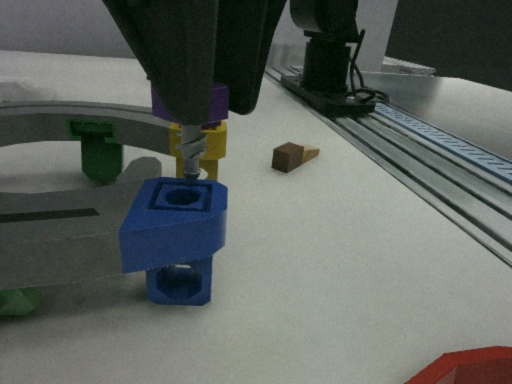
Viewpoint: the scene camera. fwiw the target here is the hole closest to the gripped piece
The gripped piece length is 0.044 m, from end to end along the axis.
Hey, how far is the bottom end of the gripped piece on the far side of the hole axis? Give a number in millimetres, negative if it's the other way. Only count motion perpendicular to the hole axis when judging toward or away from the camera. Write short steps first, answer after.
Bottom at (191, 177), hole at (181, 195)
Gap along the axis ≈ 1.7 mm
Pushed straight in, it lands at (191, 181)
Its miss has a component of 13.8 px away from the camera
Scale that way ≈ 1.28 px/mm
Offset = 13.8 / 1.28 = 10.8 mm
Final answer: 10.8
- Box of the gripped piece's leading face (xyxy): [183, 174, 200, 180]
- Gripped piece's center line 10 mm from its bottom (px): (191, 152)
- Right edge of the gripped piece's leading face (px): (200, 177)
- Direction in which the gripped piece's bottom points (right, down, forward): [-0.07, 0.90, 0.43]
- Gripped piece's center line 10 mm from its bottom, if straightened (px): (191, 152)
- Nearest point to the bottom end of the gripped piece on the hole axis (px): (181, 190)
